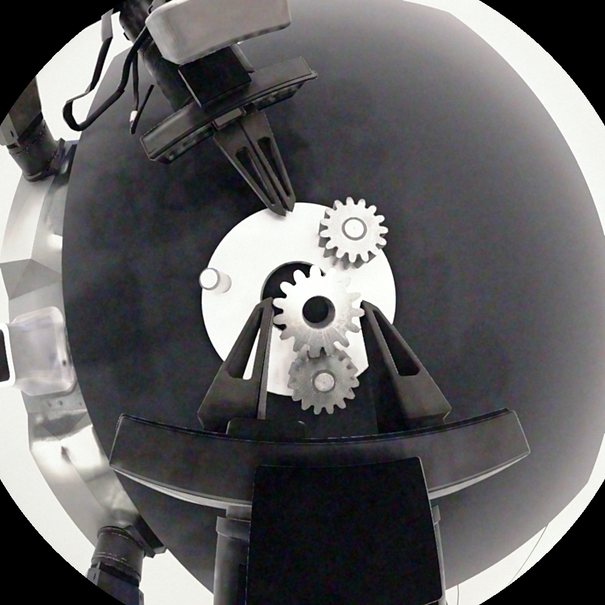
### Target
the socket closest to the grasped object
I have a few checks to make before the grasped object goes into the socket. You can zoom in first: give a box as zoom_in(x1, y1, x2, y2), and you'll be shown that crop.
zoom_in(200, 200, 410, 410)
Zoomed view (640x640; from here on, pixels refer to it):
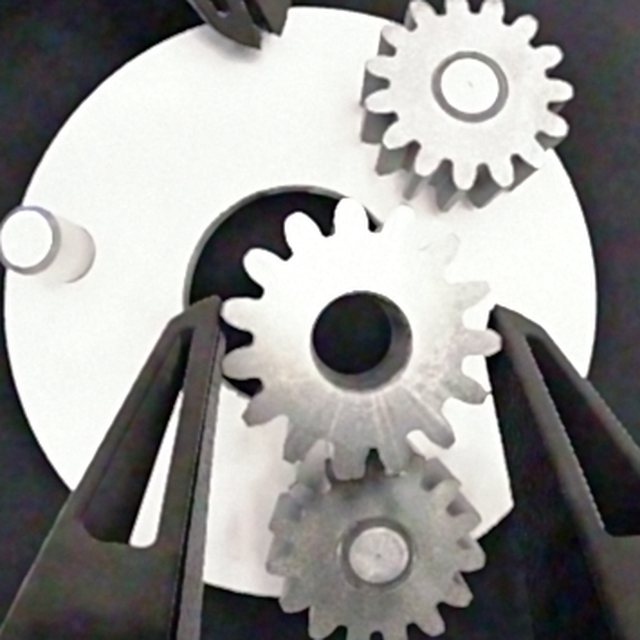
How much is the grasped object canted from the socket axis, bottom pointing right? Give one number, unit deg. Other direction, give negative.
-1.7
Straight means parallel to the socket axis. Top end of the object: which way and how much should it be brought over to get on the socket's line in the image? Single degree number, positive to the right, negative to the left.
-1.7°
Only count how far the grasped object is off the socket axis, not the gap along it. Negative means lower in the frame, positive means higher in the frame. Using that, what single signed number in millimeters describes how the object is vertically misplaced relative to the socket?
-8.4 mm
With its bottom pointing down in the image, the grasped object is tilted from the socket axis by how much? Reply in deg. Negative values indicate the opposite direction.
-2.5
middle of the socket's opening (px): [294, 296]
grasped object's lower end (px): [351, 334]
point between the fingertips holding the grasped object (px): [356, 315]
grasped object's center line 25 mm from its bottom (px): [360, 340]
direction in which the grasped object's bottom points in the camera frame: [-0.01, -0.01, 1.00]
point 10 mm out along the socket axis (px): [292, 293]
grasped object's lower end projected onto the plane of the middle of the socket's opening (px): [347, 334]
